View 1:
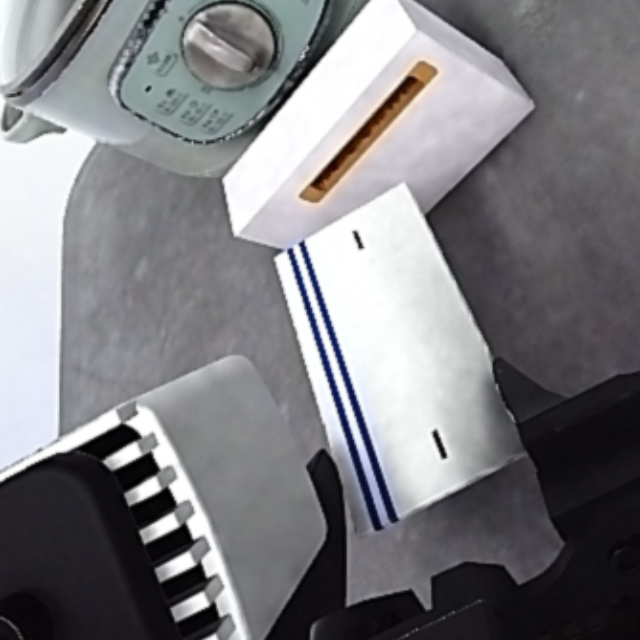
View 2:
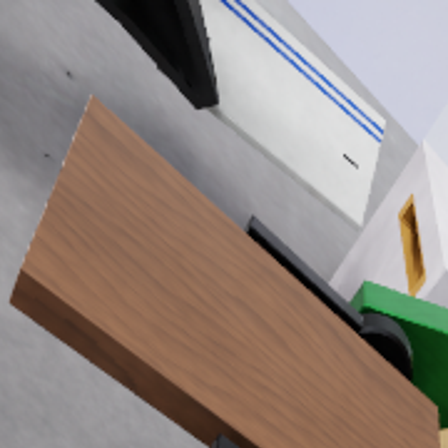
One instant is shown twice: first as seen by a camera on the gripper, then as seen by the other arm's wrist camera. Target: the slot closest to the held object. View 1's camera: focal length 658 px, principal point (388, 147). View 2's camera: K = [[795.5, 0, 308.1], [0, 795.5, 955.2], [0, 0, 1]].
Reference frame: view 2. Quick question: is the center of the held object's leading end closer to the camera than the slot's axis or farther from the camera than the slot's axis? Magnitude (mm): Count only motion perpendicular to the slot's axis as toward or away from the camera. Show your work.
View 2: leading end at (372, 177), slot at (411, 245)
View 1: leading end at (340, 221), slot at (365, 136)
Let g be the gap along the axis, d the offset away from view 2's camera, and s the offset to the right in view 2
s ≈ 7.1 mm
In view 2 it looks 29.2 mm out along the axis: 0.94 g + 0.34 d = 29.2
In view 1 it looks -20.7 mm across the axis (right is positive): -0.69 d - 0.73 s = -20.7
Solving: g = 22.9 mm, d = 22.5 mm
So: farther, 22.5 mm
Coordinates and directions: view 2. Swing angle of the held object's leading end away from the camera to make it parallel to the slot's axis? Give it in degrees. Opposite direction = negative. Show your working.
If it were straight, the held object would be seen about 73° from end-on
It's seen about 78° from end-on
Its rear end leans 78 - 73 = 5° farther from the camera, so its leading end points closer to the camera
So: 5
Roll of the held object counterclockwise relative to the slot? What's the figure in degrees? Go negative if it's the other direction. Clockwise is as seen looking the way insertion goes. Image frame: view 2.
-21
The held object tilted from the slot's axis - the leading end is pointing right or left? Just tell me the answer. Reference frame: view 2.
right
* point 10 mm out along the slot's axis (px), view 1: (373, 154)
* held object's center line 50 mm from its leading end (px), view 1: (388, 344)
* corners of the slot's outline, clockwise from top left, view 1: (409, 74), (425, 83), (325, 192), (308, 186)
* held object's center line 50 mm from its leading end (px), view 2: (275, 93)
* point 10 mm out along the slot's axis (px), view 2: (395, 228)
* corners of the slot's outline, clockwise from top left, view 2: (412, 201), (424, 273), (410, 291), (400, 219)
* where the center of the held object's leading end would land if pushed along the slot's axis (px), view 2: (409, 215)
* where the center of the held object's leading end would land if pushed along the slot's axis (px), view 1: (325, 177)
